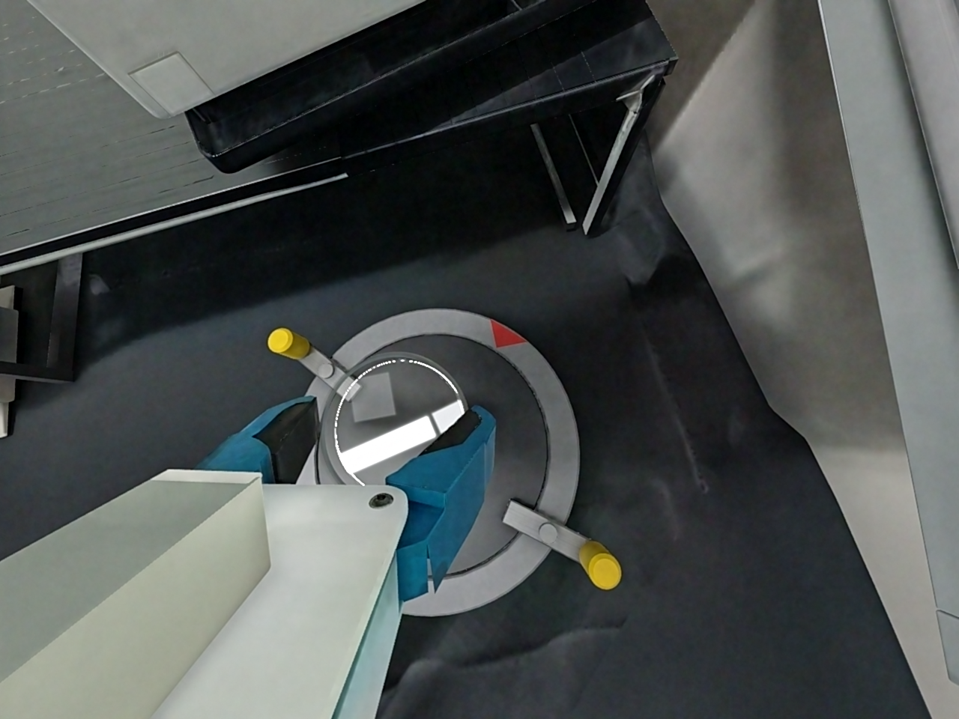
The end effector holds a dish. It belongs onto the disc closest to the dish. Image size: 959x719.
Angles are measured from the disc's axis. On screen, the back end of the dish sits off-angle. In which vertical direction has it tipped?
Down
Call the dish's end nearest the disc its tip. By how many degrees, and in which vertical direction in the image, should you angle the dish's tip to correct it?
5° down
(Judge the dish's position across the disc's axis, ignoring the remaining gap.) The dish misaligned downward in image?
No
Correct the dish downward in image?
Yes
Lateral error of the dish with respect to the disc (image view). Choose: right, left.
Left
